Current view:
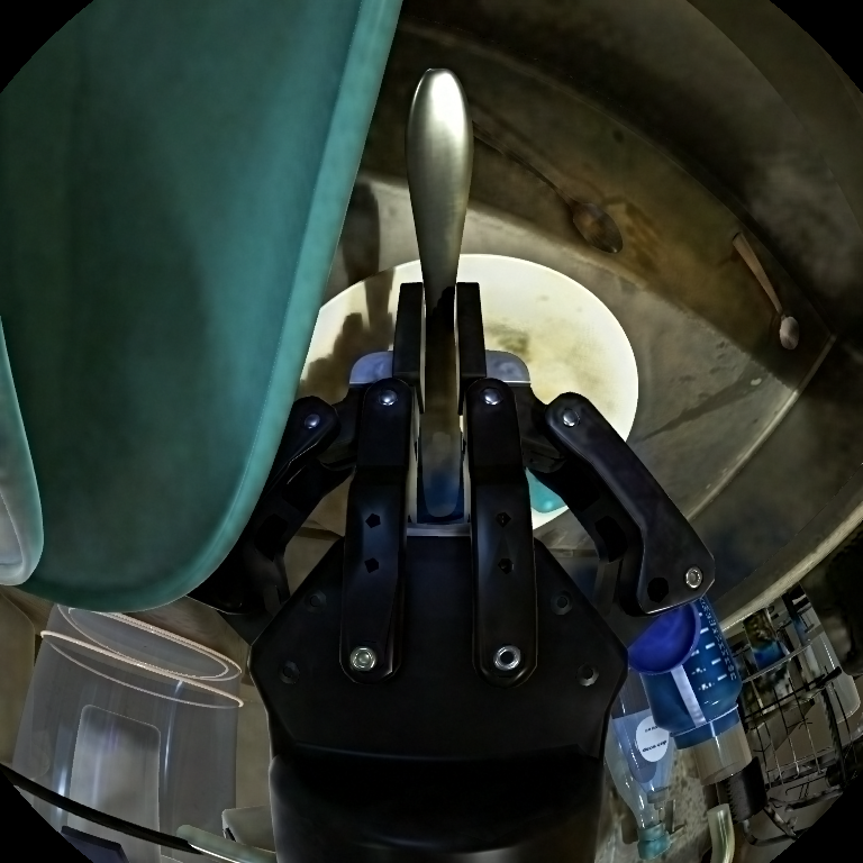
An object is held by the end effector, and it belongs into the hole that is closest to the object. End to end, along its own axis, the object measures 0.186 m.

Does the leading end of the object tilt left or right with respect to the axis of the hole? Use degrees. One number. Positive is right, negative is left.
0
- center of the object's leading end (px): (441, 516)
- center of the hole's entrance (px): (442, 516)
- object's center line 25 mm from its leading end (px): (441, 480)
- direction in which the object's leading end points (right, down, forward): [0.02, 0.80, 0.60]
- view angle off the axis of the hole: 35 degrees
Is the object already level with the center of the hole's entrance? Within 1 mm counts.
yes
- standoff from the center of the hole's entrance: 0.6 mm
